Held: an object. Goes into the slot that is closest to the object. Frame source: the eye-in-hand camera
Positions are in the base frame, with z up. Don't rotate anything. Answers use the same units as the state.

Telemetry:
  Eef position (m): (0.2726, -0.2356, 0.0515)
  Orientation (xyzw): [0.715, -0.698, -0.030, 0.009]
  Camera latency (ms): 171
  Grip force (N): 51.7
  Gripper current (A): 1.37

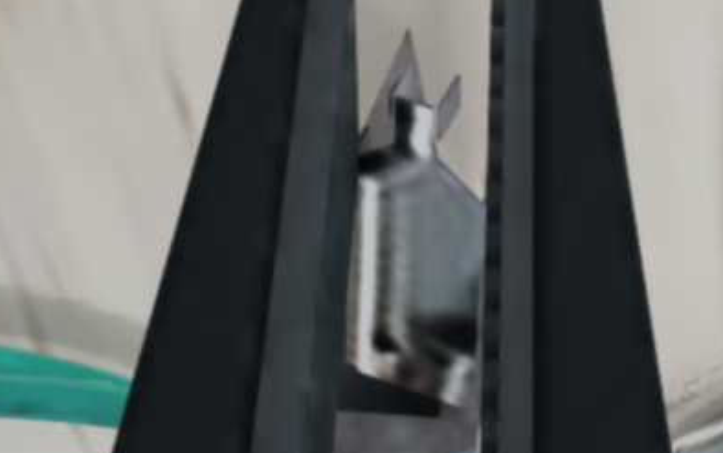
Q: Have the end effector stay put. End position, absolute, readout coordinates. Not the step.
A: (0.2726, -0.2356, 0.0515)
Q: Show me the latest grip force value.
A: 51.7 N
